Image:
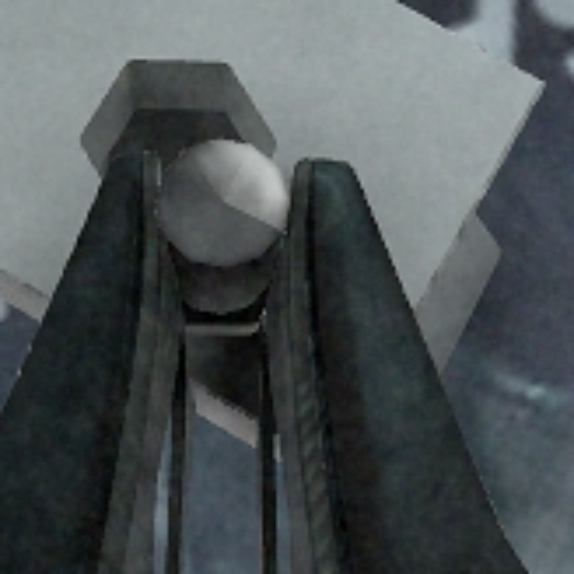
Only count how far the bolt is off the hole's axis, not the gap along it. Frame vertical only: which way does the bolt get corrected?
Toward the top
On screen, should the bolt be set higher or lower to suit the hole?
higher
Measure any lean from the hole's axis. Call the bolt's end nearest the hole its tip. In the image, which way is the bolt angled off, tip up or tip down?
Tip down
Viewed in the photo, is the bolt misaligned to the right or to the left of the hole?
Right
